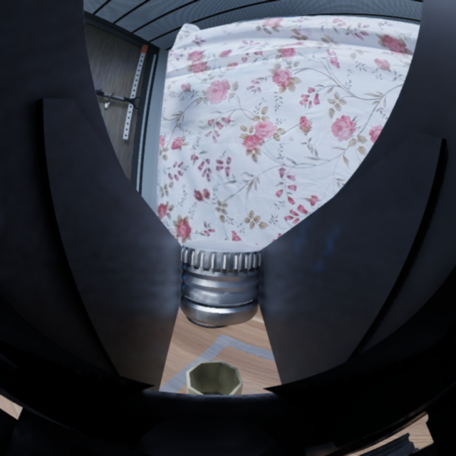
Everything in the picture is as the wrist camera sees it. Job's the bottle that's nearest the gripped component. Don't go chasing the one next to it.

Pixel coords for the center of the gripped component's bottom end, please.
[218, 309]
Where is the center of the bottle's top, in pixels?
[214, 378]
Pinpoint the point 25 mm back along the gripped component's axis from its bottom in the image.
[221, 252]
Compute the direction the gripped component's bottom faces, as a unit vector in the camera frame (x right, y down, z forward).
[-0.06, 1.00, 0.05]
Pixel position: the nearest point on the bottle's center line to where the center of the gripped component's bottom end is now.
[218, 318]
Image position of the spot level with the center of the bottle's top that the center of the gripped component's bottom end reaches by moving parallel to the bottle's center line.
[214, 368]
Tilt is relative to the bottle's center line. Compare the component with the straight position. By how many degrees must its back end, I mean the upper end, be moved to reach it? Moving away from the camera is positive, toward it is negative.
-7°
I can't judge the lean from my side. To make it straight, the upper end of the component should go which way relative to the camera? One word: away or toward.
toward
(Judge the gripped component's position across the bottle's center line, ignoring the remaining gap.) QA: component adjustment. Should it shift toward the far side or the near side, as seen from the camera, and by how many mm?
Near side, 7.2 mm
